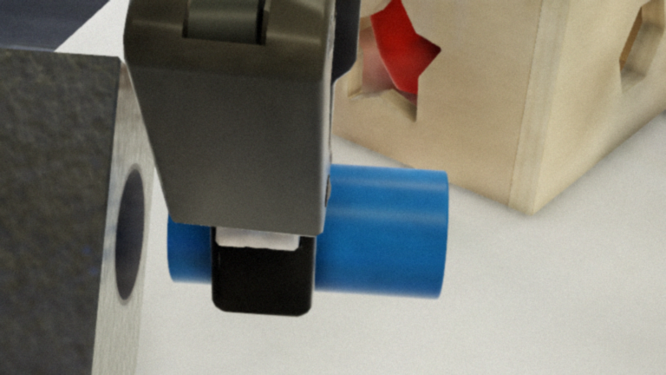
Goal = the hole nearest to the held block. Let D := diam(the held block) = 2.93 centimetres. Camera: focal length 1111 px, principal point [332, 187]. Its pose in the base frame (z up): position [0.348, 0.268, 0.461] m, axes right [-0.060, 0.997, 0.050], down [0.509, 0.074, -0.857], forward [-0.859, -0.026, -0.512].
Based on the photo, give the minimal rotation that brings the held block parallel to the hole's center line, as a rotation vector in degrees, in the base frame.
[0, 0, -1]
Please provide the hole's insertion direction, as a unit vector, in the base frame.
[0.00, -1.00, 0.00]
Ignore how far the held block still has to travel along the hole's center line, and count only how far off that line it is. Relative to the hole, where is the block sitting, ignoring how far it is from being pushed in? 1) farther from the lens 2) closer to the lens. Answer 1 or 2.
2
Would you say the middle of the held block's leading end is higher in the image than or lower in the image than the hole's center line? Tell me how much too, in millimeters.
4.5 mm higher
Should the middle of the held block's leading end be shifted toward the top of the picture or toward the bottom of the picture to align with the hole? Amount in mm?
4.5 mm down
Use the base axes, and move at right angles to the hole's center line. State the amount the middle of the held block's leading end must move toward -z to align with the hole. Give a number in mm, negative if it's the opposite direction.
5.0
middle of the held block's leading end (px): [178, 218]
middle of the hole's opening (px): [130, 234]
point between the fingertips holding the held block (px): [269, 256]
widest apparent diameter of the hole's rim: 131 px
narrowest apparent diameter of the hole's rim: 27 px
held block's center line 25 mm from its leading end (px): [287, 225]
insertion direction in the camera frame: [-1.00, -0.07, 0.03]
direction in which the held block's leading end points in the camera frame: [-1.00, -0.06, 0.02]
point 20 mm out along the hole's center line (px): [217, 240]
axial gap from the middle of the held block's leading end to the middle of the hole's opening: 11.0 mm
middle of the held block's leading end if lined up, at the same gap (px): [178, 237]
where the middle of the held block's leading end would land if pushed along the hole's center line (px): [130, 214]
